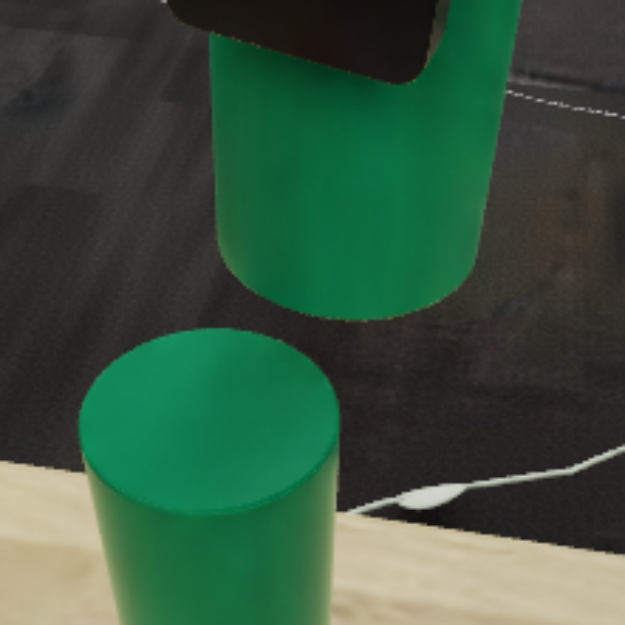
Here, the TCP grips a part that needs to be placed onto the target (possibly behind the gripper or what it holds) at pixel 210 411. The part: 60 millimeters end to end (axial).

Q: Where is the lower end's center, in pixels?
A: (347, 238)
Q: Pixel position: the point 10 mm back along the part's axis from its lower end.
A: (352, 161)
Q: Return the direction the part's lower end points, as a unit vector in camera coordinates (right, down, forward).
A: [-0.06, 0.69, 0.72]
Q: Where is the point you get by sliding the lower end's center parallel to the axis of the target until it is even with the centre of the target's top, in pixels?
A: (343, 328)
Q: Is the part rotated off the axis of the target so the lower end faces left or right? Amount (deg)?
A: 1.4° left
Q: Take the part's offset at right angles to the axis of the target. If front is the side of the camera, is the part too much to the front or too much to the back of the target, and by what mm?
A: Too much to the back, 13.9 mm.
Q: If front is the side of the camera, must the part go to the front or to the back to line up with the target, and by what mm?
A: To the front, 13.9 mm.
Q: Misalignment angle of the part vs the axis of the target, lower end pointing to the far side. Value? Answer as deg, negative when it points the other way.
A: -0.5
